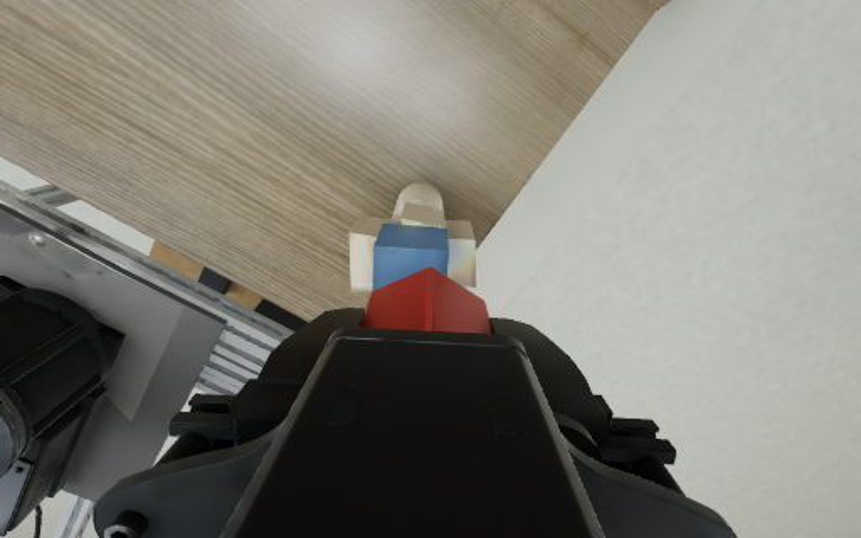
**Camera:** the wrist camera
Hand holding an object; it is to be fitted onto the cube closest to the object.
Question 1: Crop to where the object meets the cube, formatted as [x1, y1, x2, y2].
[340, 200, 530, 390]
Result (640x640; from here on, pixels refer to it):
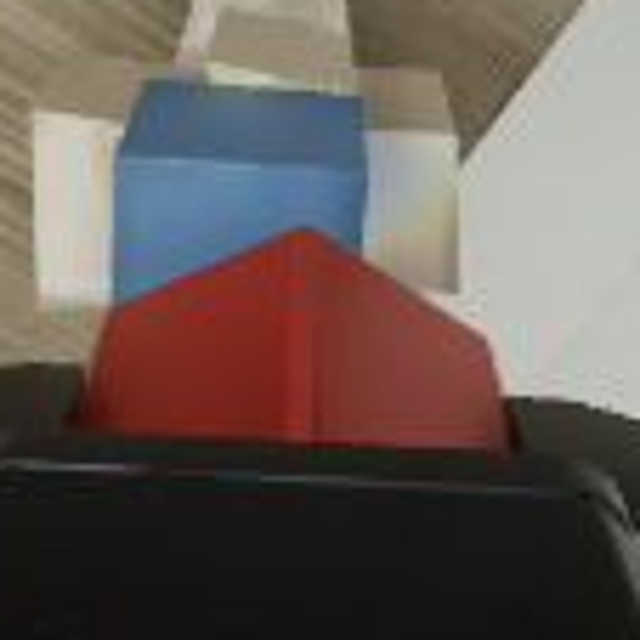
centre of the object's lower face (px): (289, 420)
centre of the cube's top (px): (233, 281)
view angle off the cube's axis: 26°
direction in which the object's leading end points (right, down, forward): [0.01, -0.39, 0.92]
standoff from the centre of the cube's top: 24.5 mm
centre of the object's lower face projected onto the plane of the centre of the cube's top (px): (293, 313)
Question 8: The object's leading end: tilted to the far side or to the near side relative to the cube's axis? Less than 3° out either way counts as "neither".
neither
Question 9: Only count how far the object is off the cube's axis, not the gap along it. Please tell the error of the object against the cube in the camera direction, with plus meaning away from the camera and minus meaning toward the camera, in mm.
+3.6 mm
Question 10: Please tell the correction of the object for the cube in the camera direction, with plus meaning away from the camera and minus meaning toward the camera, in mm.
-3.6 mm
